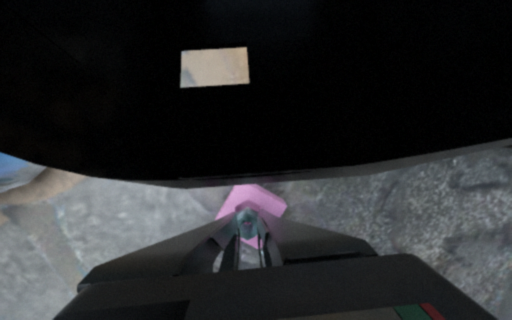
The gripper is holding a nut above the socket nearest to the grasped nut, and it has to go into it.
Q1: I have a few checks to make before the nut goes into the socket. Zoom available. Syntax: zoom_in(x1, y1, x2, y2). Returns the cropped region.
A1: zoom_in(180, 150, 280, 250)
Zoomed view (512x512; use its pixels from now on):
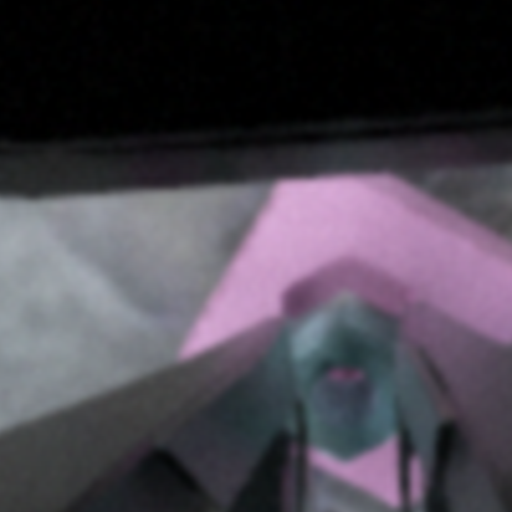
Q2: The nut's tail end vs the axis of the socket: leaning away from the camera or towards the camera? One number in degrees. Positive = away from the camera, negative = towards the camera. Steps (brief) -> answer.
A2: If it were straight, the nut would be seen about 26° from end-on
It's seen about 28° from end-on
Its tail end leans 28 - 26 = 2° away from the camera, so its leading end points towards the camera
Answer: 2
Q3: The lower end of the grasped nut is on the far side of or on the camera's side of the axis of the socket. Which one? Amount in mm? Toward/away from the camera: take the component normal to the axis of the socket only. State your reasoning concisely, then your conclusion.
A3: Leading end at [346, 352], socket at [347, 328]
Gap along the axis ≈ 14.6 mm
Pushed straight in, it lands at [347, 307]
Its miss has a component of 20.6 px towards the camera
Scale that way ≈ 6.39 px/mm
Offset = 20.6 / 6.39 = 3.2 mm
Answer: Camera's side, 3.2 mm
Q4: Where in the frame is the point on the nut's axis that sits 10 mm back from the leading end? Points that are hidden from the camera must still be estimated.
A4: [344, 394]
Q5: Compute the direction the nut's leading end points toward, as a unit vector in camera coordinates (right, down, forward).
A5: [-0.03, -0.16, 0.99]
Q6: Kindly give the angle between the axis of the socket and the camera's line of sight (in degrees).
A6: 24 degrees
